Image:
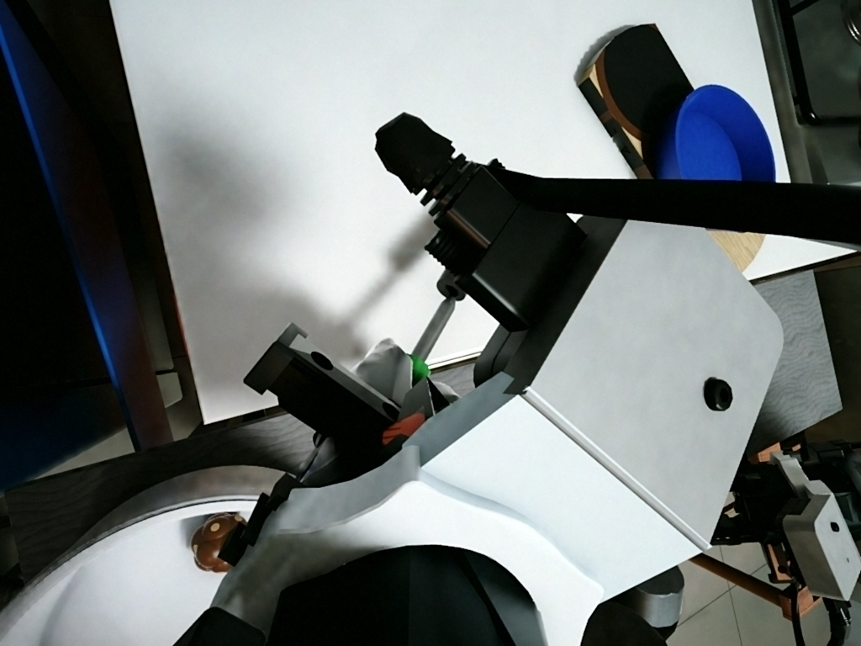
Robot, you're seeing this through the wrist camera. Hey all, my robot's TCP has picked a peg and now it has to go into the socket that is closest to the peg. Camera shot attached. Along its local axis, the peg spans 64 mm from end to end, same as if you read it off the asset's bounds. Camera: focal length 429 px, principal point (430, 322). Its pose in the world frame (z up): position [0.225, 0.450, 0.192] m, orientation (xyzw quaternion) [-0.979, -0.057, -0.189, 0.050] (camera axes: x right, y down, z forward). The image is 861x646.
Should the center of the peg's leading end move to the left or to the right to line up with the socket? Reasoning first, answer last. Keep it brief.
Leading end at (452, 298), socket at (450, 290)
Gap along the axis ≈ 1.8 mm
Pushed straight in, it lands at (454, 295)
Its miss has a component of 5.2 px to the right
Scale that way ≈ 2.08 px/mm
Offset = 5.2 / 2.08 = 2.5 mm
Answer: left
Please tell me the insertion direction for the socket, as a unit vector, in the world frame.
[0.48, 0.86, -0.20]
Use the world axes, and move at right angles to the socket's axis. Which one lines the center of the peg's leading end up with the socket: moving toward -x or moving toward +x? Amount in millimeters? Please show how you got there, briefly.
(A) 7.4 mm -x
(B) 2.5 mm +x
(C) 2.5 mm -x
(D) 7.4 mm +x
Move to the right ≈ -2.5 mm, along [0.86, -0.41, 0.30]
Move further from the camera ≈ -1.8 mm, along [0.17, -0.31, -0.93]
x: -2.5 × 0.86 + -1.8 × 0.17 = -2.5 mm
Answer: C
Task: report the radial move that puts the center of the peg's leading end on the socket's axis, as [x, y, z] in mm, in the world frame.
[-2.5, 1.6, 0.9]
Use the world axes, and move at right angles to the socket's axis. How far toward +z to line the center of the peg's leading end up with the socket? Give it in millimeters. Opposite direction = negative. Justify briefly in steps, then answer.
Move to the right ≈ -2.5 mm, along [0.86, -0.41, 0.30]
Move further from the camera ≈ -1.8 mm, along [0.17, -0.31, -0.93]
z: -2.5 × 0.3 + -1.8 × -0.93 = 0.9 mm
Answer: 0.9
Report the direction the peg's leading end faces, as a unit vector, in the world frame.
[0.48, 0.86, -0.19]
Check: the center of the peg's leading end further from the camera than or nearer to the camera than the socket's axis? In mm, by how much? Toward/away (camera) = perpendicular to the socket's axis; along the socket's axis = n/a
further, 1.8 mm
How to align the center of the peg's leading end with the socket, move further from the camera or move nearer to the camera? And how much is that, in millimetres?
nearer, 1.8 mm
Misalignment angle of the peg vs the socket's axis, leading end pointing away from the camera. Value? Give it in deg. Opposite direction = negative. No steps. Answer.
0
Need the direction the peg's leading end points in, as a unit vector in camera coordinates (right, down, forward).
[0.45, -0.77, 0.45]
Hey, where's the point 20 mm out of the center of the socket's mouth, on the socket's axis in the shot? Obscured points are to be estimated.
(432, 323)
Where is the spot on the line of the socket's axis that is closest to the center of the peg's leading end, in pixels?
(448, 293)
